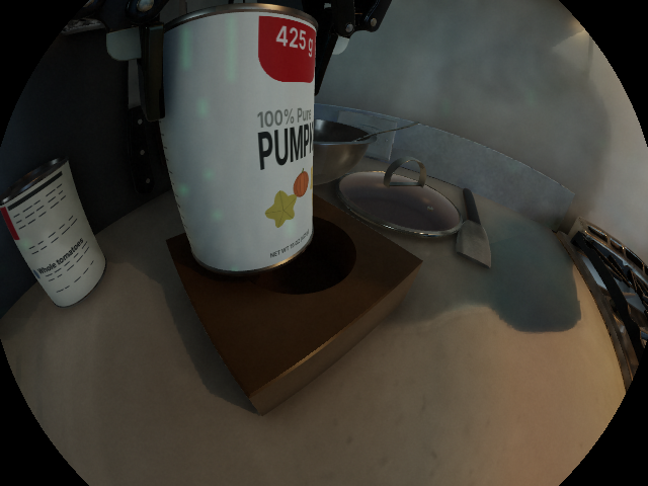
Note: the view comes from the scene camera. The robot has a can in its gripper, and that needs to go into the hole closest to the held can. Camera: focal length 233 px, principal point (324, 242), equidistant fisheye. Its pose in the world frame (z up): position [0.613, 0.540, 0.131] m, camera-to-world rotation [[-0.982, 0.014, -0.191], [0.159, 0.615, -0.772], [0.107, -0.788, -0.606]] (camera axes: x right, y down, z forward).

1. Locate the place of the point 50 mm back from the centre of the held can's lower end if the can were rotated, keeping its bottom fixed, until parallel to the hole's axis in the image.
(246, 150)
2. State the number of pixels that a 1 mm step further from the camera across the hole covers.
1.0
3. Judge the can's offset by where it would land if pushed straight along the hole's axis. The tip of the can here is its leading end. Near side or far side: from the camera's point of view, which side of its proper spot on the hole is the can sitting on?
Far side
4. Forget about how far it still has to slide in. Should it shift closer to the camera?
Yes
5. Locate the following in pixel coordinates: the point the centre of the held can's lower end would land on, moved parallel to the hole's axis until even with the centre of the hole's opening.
(252, 241)
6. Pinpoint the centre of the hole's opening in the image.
(294, 245)
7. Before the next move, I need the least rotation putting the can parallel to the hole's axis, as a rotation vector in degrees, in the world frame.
[-1, -4, 0]
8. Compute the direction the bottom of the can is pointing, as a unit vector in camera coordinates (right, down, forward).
[-0.03, 0.80, 0.60]
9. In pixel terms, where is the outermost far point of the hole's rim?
(289, 213)
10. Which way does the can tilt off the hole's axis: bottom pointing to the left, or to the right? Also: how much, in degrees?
right, 4°
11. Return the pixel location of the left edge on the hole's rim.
(232, 247)
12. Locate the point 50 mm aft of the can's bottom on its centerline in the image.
(239, 150)
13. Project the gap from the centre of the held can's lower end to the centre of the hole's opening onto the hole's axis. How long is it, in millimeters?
7.4 mm
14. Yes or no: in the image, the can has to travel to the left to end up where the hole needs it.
No
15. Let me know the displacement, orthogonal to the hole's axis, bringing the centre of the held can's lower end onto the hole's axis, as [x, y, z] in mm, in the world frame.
[-26.5, 4.4, 0.0]
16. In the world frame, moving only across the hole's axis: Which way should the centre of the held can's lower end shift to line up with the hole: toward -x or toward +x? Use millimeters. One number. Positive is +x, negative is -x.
-26.5
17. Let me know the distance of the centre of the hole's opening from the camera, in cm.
14.3 cm
